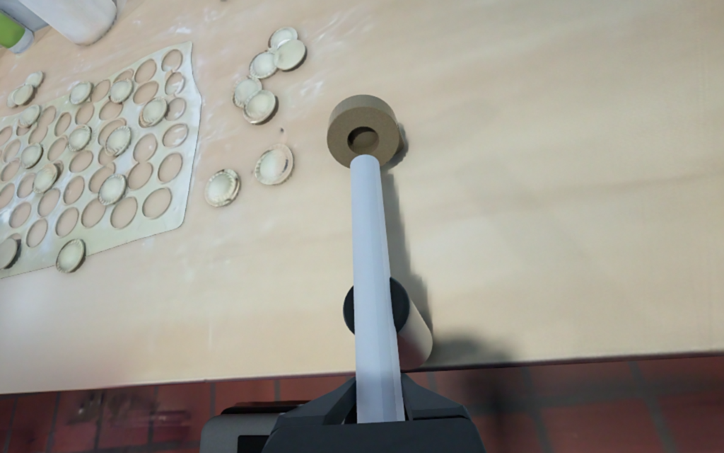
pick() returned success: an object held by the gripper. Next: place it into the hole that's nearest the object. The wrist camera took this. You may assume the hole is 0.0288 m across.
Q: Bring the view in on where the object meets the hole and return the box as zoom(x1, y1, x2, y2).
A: zoom(250, 70, 450, 270)
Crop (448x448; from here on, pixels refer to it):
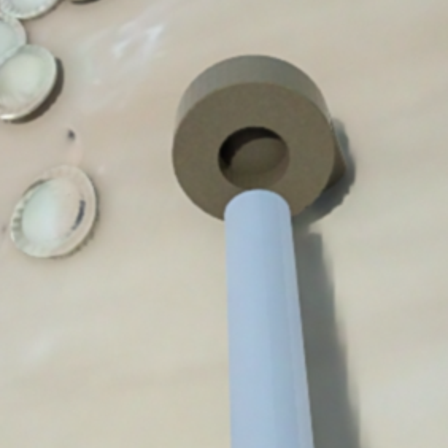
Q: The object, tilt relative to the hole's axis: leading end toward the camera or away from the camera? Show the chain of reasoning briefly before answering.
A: Leading end at [257, 213]
50 mm back along its center line: [264, 319]
If it were straight, that would be at [261, 303]
The difference has a component of 17.7 px away from the camera
At about 2.25 px/mm, that's 17.7 / 2.25 = 7.9 mm
Its tail end leans asin(7.9 / 50) = 9° that way, so its leading end points toward the camera
=> Toward
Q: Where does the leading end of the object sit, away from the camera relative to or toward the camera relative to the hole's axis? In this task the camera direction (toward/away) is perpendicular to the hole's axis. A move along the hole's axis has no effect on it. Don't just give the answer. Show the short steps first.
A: Leading end at [257, 213], hole at [253, 159]
Gap along the axis ≈ 33.4 mm
Pushed straight in, it lands at [254, 165]
Its miss has a component of 6.2 px away from the camera
Scale that way ≈ 2.2 px/mm
Offset = 6.2 / 2.2 = 2.8 mm
=> Away
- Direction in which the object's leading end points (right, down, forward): [-0.04, -0.81, 0.58]
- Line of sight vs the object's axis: 44°
